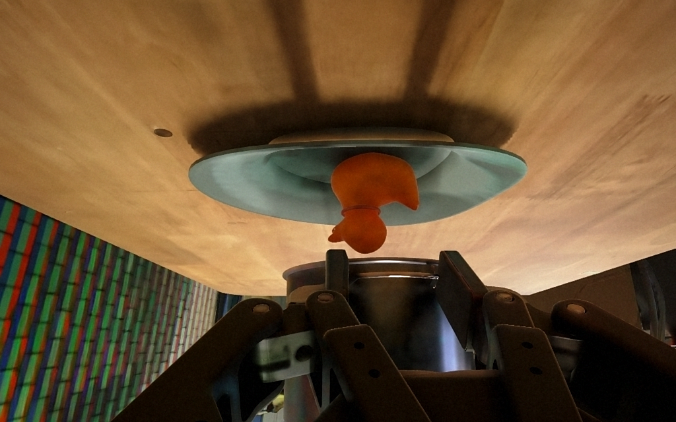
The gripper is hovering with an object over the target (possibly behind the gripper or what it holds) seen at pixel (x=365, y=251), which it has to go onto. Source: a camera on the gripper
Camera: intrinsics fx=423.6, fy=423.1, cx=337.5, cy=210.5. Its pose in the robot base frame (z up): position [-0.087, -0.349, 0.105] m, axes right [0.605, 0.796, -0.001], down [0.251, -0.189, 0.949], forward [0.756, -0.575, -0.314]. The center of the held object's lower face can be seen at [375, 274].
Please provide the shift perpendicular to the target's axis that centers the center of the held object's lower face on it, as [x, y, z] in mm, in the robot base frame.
[-0.8, -5.2, 0.0]

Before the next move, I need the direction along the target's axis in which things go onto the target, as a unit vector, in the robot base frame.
[0.00, 0.00, -1.00]

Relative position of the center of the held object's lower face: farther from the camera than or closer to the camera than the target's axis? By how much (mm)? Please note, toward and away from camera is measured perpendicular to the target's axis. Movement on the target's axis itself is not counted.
Hard to tell from this view: probably between 6.0 mm closer and 5.0 mm farther. I'd look again from closer, or from another side.

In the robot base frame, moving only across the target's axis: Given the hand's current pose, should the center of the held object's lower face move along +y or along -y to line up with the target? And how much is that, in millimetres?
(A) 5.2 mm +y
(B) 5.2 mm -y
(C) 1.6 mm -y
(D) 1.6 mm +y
B

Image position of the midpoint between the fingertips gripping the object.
[390, 270]

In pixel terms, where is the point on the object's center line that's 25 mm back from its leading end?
[376, 324]

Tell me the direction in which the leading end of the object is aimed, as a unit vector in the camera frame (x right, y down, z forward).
[-0.01, -0.95, 0.30]

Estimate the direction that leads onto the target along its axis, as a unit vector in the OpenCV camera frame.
[0.00, -0.95, 0.31]

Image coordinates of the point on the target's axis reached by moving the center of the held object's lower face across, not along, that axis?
[366, 275]

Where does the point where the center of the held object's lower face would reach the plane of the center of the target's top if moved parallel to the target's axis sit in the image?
[374, 250]

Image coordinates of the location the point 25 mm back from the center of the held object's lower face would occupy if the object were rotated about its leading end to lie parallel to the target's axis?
[376, 324]
